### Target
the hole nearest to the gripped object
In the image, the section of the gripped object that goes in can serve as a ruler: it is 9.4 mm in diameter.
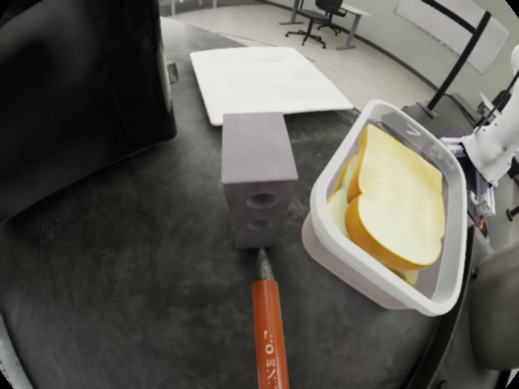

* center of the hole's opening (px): (260, 225)
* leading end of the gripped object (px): (261, 245)
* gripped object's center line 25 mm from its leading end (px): (265, 289)
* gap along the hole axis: 11.5 mm
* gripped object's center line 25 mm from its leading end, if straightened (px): (266, 292)
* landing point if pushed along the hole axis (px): (259, 225)
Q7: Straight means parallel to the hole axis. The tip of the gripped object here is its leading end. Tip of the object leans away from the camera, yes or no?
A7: Yes
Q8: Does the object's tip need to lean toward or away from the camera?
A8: It needs to lean toward the camera.
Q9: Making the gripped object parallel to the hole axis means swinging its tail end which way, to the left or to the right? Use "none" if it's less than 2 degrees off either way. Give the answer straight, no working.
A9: none
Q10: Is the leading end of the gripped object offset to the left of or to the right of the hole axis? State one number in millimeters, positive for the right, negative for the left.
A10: -0.6
